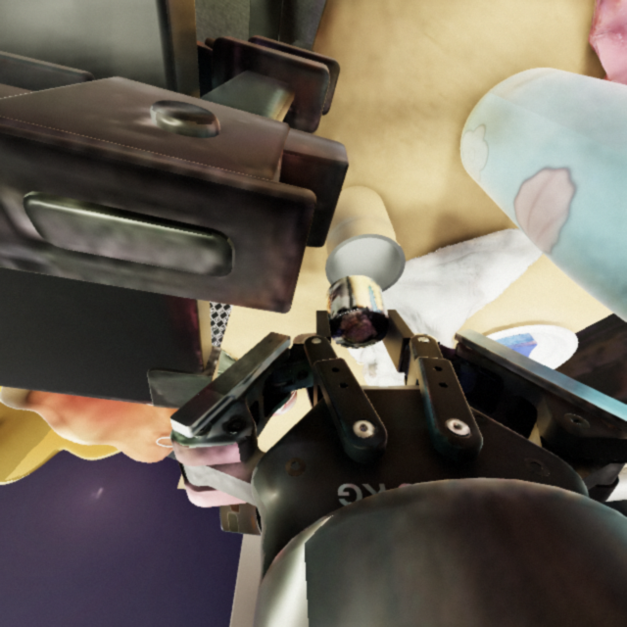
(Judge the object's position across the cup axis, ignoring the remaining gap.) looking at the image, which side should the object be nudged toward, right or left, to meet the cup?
right
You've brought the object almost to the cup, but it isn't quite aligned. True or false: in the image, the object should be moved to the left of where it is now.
False
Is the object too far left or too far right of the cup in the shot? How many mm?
Left, 10.5 mm
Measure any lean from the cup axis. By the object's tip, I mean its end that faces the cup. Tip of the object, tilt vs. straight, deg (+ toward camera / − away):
-3.2°
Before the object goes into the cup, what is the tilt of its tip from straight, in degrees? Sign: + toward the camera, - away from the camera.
-3.2°
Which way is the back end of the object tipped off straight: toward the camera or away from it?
The back end is tipped toward the camera.
